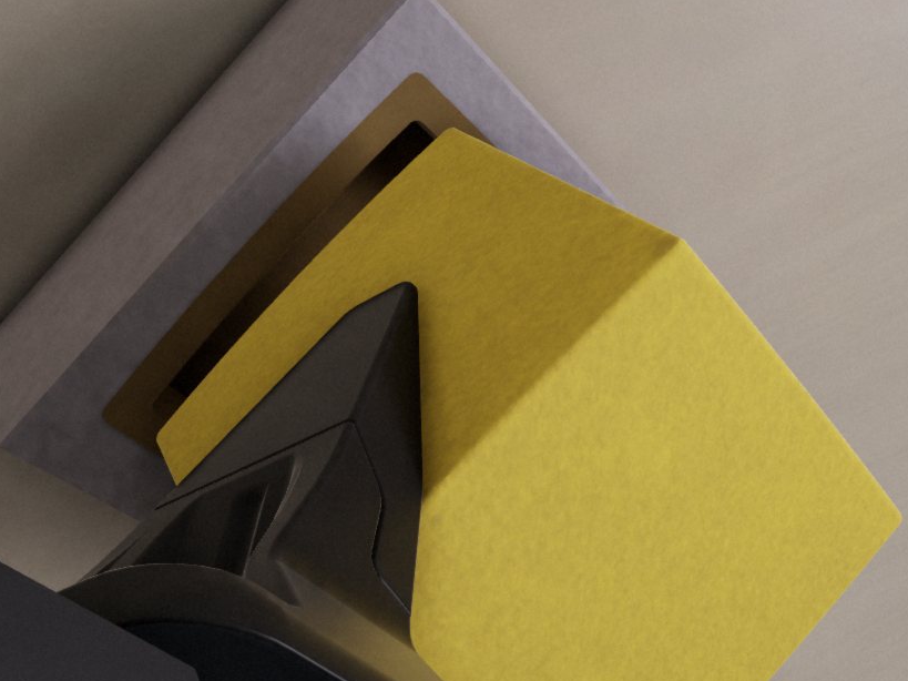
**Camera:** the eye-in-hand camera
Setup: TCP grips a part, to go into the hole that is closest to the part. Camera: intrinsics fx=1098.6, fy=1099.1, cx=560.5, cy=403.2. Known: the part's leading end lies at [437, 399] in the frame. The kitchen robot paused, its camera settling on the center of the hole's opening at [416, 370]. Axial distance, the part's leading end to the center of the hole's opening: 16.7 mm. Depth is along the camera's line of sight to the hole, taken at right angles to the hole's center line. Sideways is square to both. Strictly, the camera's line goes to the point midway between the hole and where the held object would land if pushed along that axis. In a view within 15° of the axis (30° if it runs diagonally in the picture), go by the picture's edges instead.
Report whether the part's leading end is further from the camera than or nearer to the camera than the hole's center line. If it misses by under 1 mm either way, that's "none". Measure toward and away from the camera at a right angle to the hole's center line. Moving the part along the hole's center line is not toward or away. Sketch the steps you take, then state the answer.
Leading end at [437, 399], hole at [416, 370]
Gap along the axis ≈ 16.7 mm
Pushed straight in, it lands at [403, 354]
Its miss has a component of 20.5 px nearer to the camera
Scale that way ≈ 5.06 px/mm
Offset = 20.5 / 5.06 = 4.1 mm
So: nearer
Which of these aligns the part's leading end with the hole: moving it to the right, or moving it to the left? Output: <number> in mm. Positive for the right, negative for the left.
0.1
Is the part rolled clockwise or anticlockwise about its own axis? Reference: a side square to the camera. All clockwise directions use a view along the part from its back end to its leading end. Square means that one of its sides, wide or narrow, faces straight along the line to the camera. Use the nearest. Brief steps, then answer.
Across its leading end, its midline runs from [302, 544] to [569, 256]
Square to the camera, that would run from [296, 539] to [574, 261]
So it's rolled about 3° anticlockwise
So: anticlockwise
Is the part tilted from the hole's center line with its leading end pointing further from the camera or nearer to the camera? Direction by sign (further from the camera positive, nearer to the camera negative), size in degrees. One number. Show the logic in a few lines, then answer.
Leading end at [437, 399]
50 mm back along its center line: [598, 557]
If it were straight, that would be at [576, 586]
The difference has a component of 8.4 px nearer to the camera
At about 5.85 px/mm, that's 8.4 / 5.85 = 1.4 mm
Its back end leans asin(1.4 / 50) = 2° that way, so its leading end points further from the camera
So: 2
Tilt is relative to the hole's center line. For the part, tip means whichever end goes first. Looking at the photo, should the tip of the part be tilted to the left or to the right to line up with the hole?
To the right.
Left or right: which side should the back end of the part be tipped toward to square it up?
Left
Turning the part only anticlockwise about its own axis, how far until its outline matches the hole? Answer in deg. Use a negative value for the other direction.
3
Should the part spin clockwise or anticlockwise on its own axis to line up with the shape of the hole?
anticlockwise
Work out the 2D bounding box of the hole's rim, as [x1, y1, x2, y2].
[141, 108, 643, 578]
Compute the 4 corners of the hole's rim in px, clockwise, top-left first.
[412, 108], [643, 337], [419, 578], [141, 409]
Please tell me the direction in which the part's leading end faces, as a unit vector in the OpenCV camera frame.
[-0.48, -0.38, 0.79]
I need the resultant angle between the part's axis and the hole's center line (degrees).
5°
